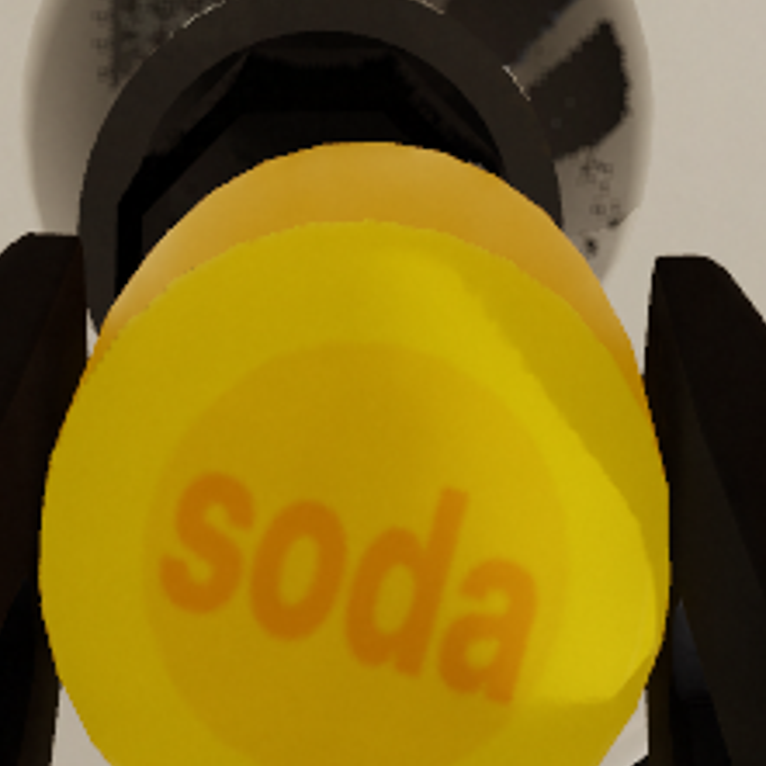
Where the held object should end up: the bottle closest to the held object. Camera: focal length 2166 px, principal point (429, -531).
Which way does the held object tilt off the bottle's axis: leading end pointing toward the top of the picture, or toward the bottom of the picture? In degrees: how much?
Up, 1°
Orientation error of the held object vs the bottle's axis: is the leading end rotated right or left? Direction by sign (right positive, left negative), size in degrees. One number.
1
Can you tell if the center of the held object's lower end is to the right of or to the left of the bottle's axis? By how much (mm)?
Right, 3.0 mm
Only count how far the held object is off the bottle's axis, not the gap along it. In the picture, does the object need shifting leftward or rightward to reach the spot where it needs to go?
It needs shifting leftward.
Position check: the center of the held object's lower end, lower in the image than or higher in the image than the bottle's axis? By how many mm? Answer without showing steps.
Lower, 4.7 mm
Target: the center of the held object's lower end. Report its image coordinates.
(365, 417)
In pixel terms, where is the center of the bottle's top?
(312, 288)
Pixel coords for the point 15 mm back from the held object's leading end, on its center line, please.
(357, 525)
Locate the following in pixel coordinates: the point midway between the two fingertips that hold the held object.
(366, 346)
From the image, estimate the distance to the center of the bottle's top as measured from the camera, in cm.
12.7 cm
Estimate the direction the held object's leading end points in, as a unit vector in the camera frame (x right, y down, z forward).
[-0.01, 0.11, 0.99]
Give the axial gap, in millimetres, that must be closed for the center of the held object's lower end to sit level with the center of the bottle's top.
Can't tell exactly from nearly end-on: roughly 5 to 18 mm. A side view would help.
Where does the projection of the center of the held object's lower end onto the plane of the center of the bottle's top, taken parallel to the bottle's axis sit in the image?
(366, 377)
